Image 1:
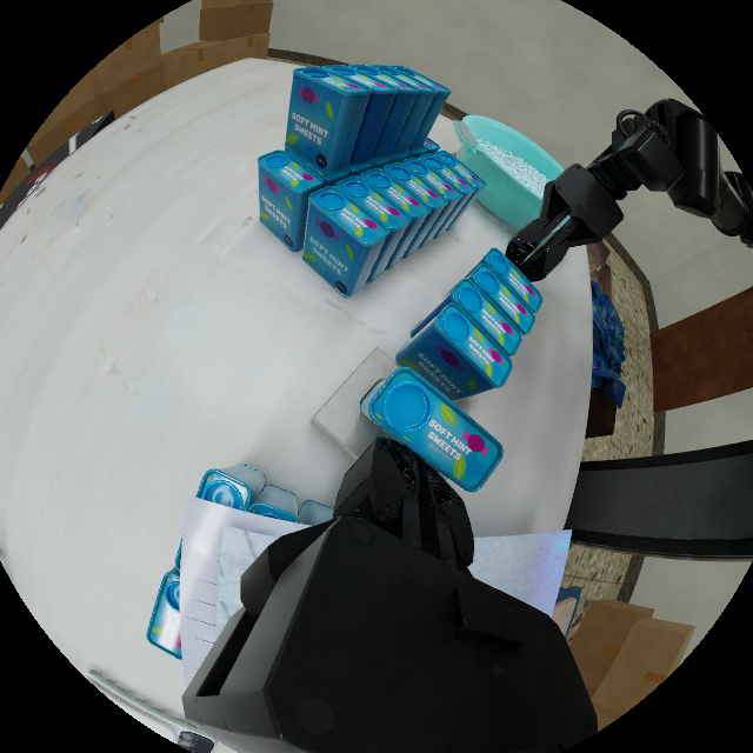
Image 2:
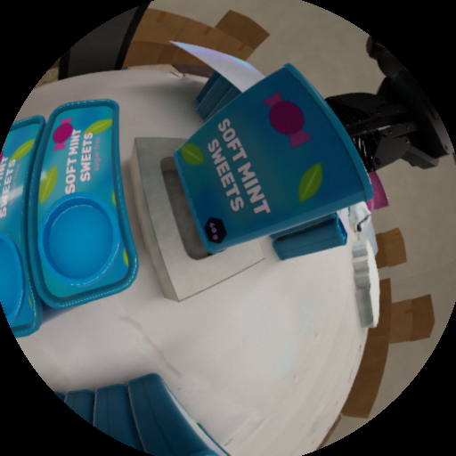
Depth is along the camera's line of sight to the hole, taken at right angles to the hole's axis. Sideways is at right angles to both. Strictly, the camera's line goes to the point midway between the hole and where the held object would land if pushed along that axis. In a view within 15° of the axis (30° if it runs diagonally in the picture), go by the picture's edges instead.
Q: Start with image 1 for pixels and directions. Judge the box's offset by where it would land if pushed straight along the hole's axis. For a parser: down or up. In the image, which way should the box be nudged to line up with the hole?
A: up
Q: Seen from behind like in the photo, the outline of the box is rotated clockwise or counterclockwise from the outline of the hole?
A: counterclockwise
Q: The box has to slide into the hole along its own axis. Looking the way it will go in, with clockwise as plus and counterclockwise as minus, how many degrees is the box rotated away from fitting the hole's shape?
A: -3°
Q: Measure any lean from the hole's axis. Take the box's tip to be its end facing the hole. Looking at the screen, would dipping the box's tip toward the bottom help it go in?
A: Yes
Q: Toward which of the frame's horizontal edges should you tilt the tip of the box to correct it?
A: Toward the bottom edge
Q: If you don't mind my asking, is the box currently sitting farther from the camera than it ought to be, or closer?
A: closer
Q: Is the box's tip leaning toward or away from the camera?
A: It's leaning away from the camera.
